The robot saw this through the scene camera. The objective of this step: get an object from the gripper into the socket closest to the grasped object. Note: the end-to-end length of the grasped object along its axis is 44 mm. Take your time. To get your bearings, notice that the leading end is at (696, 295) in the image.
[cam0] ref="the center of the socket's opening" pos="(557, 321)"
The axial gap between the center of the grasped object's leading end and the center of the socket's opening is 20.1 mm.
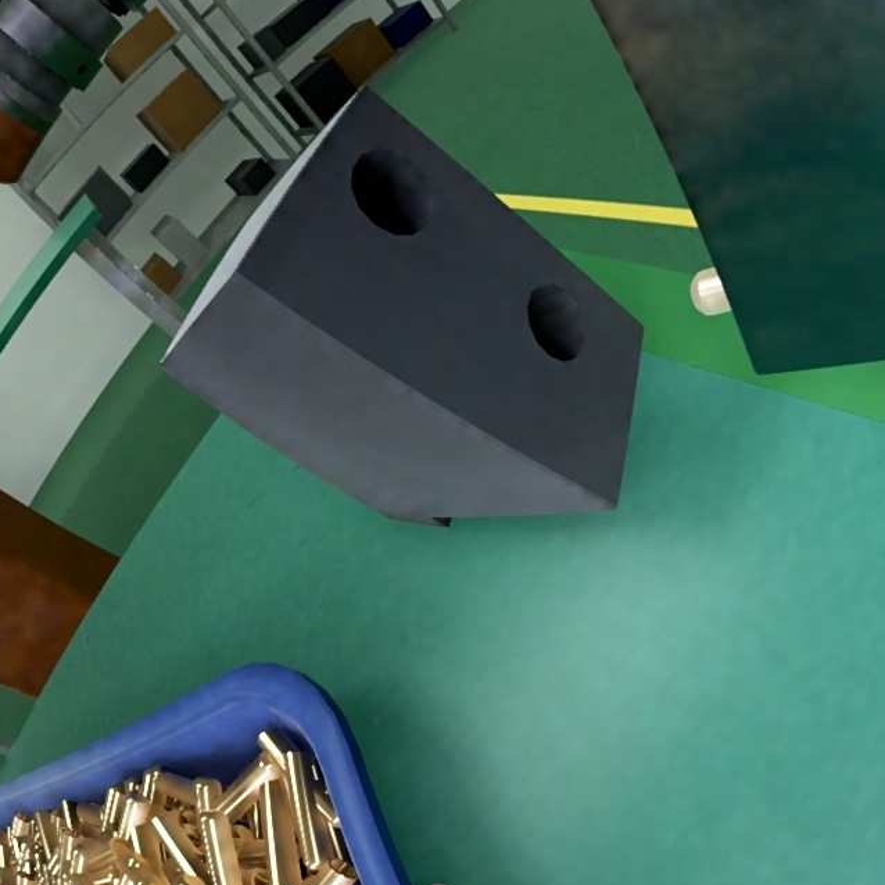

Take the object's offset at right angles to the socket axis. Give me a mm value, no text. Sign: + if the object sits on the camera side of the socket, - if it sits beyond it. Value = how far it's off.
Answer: -3.1
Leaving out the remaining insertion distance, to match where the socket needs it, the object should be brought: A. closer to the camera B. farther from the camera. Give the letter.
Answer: A
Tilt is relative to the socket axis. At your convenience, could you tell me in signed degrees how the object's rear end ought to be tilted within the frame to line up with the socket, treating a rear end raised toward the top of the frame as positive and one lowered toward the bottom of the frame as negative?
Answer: +5°
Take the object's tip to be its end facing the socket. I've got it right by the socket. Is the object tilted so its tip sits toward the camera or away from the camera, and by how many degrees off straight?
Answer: Tip toward the camera, 5°
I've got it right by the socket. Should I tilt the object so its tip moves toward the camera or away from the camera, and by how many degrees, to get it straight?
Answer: Tip away from the camera, 5°
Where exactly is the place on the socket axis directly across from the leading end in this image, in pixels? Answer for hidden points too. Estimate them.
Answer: (677, 276)
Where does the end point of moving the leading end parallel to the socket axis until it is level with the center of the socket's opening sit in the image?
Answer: (577, 337)
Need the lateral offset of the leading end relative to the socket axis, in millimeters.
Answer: 4.4 mm
